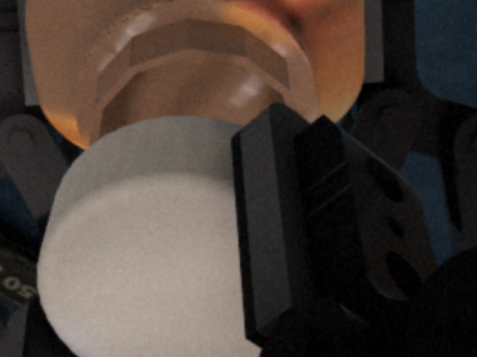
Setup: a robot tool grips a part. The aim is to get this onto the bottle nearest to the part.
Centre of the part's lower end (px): [192, 230]
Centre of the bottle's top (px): [195, 145]
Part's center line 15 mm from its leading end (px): [183, 300]
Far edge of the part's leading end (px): [192, 333]
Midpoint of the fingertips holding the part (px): [185, 272]
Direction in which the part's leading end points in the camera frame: [0.15, -0.61, 0.77]
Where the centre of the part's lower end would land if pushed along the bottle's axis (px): [192, 142]
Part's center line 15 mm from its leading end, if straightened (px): [192, 297]
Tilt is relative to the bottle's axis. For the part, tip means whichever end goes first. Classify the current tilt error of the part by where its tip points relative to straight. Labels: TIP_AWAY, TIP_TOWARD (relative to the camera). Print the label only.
TIP_TOWARD
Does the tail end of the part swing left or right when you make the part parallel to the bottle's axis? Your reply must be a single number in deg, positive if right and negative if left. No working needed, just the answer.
4
